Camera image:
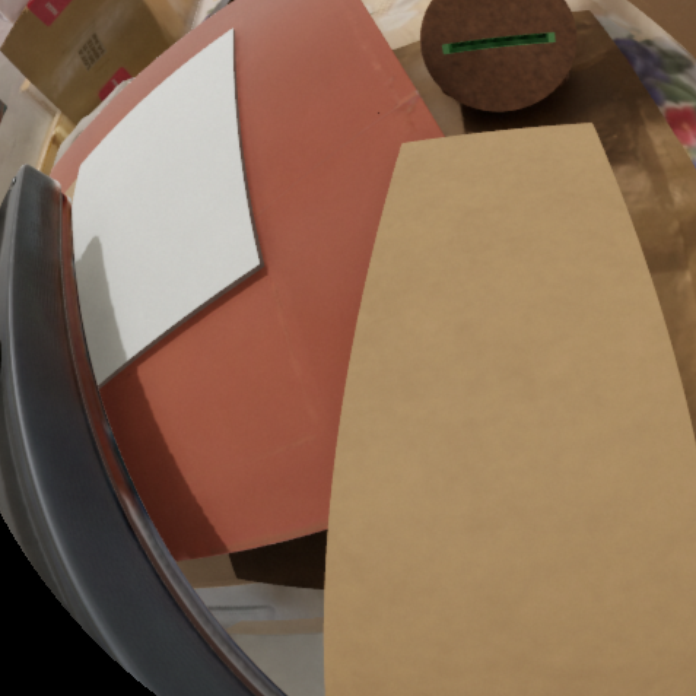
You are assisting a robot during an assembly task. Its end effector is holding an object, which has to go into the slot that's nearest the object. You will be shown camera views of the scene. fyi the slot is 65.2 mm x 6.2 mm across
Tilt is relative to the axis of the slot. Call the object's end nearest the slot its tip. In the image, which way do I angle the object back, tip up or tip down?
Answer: Tip down
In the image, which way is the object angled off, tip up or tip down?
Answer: Tip up
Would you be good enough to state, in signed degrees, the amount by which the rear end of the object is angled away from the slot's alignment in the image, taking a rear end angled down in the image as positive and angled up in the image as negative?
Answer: +4°
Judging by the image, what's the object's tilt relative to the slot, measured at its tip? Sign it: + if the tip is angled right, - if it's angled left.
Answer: -2°
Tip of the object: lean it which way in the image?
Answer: Right
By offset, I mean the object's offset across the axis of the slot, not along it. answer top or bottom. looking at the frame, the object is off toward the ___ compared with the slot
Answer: top
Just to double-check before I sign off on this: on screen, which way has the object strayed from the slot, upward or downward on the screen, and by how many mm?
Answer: Upward, 4.8 mm
